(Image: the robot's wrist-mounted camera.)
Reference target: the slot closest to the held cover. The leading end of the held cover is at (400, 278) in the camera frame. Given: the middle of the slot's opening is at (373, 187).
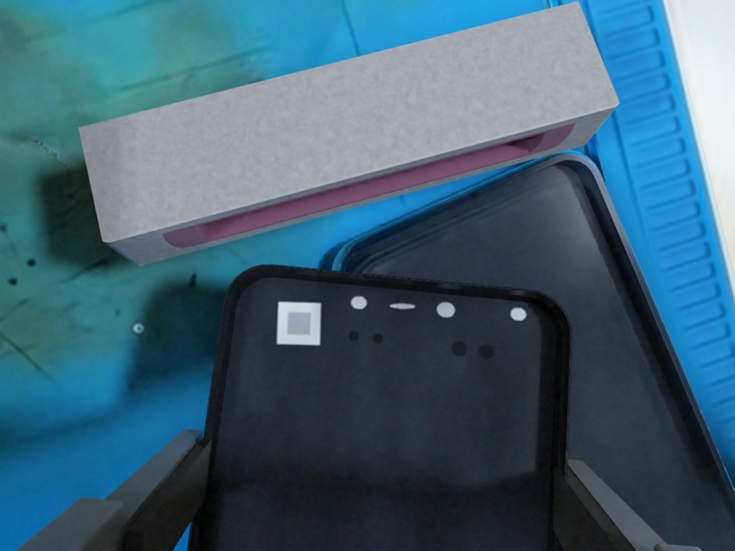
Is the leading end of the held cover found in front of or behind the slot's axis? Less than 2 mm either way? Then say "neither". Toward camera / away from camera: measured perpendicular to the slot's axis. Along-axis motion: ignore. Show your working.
Leading end at (400, 278), slot at (373, 187)
Gap along the axis ≈ 20.7 mm
Pushed straight in, it lands at (374, 193)
Its miss has a component of 5.4 px away from the viewer
Scale that way ≈ 1.44 px/mm
Offset = 5.4 / 1.44 = 3.8 mm
=> Behind

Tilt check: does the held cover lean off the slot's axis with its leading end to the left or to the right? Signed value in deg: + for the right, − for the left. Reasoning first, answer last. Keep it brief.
Leading end at (400, 278)
50 mm back along its center line: (378, 513)
If it were straight, that would be at (470, 505)
The difference has a component of 90.7 px to the left
At about 4.83 px/mm, that's 90.7 / 4.83 = 18.8 mm
Its back end leans asin(18.8 / 50) = 22° that way, so its leading end points to the right
=> 22

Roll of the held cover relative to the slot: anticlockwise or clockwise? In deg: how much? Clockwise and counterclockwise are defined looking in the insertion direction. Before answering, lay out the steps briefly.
Across its leading end, its midline runs from (252, 263) to (549, 292)
Matched to the slot, that would run from (252, 262) to (548, 293)
So it's rolled about 1° anticlockwise
=> Anticlockwise, 1 degree

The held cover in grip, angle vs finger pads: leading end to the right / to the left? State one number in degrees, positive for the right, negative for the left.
1

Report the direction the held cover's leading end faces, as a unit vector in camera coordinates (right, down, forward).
[0.10, -0.98, 0.20]
